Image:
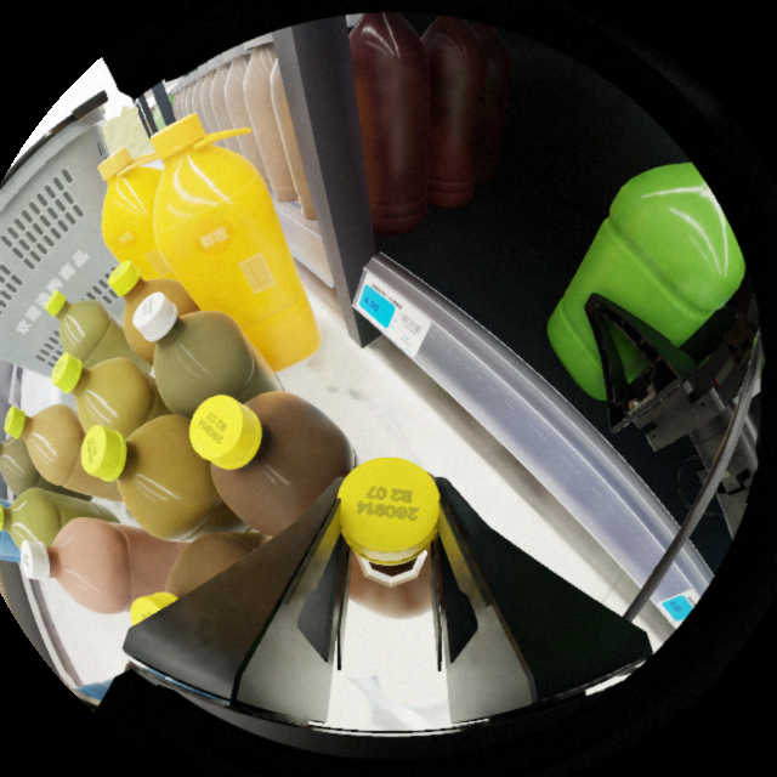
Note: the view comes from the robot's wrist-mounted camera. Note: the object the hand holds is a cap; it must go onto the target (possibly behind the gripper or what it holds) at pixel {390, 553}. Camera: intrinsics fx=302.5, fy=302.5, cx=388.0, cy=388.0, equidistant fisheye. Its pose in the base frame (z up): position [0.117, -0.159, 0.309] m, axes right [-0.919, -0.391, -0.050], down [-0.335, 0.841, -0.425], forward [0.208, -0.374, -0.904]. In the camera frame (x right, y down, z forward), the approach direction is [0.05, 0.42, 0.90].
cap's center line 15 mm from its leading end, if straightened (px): x=386, y=517
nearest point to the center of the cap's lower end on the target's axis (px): x=389, y=556
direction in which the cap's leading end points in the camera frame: [0.01, 0.66, 0.75]

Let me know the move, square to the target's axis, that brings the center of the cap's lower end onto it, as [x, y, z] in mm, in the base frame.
[-5.2, 11.6, 0.0]

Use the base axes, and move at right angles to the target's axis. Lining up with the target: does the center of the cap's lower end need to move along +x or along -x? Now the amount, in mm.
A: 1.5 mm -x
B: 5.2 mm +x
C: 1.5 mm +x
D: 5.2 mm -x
D
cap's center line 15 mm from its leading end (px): x=388, y=503

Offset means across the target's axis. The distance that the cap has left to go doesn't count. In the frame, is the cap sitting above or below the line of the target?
Above

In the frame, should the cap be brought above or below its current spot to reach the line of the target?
Below
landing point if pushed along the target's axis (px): x=390, y=518

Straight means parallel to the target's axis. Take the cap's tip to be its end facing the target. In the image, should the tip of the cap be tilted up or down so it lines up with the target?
up

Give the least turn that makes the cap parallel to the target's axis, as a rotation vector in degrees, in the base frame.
[-16, -5, 0]

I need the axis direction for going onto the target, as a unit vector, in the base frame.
[0.00, 0.00, -1.00]
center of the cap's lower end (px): x=389, y=518
